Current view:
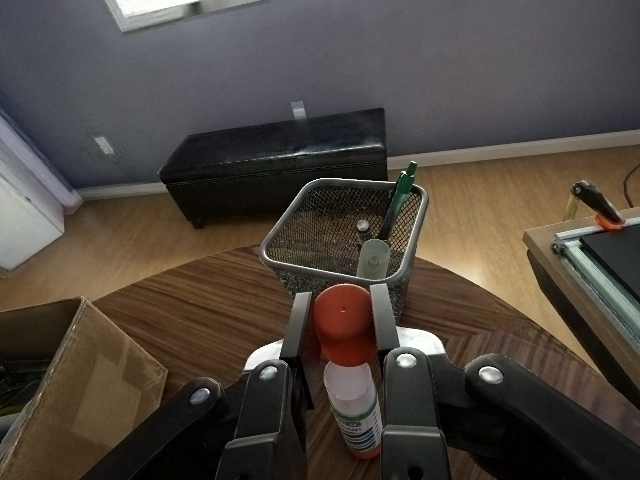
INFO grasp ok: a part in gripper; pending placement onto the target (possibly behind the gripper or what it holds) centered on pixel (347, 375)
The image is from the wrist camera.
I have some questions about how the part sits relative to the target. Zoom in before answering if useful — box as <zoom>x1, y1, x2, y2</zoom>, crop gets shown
<zoom>260, 280, 420, 440</zoom>
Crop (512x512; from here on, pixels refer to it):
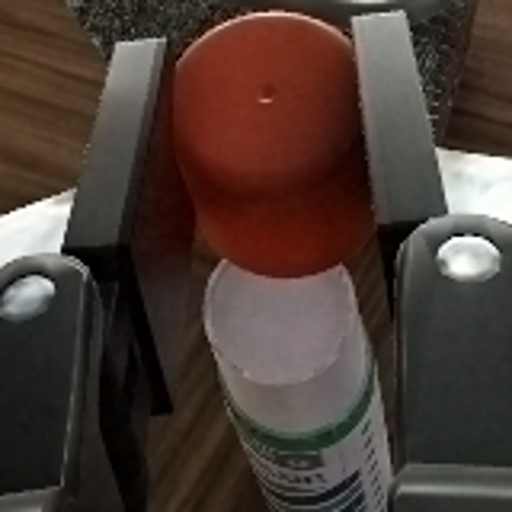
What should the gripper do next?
Move the part 5.5 mm left and 1.9 mm toward the camera. Then guide it straight on.
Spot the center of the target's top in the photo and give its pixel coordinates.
(278, 304)
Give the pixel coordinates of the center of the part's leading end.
(288, 183)
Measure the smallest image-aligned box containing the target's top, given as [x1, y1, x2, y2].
[202, 232, 356, 385]
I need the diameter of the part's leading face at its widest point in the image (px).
197 px
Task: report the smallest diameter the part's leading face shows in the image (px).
179 px
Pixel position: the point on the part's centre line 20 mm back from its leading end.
(267, 100)
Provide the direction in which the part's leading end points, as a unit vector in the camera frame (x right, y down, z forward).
[0.19, 0.70, 0.69]
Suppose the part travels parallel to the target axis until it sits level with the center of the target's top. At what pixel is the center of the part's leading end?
(310, 283)
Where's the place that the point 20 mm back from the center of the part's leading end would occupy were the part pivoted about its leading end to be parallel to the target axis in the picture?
(268, 98)
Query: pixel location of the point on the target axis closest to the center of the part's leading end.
(251, 206)
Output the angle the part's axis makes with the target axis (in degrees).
1°
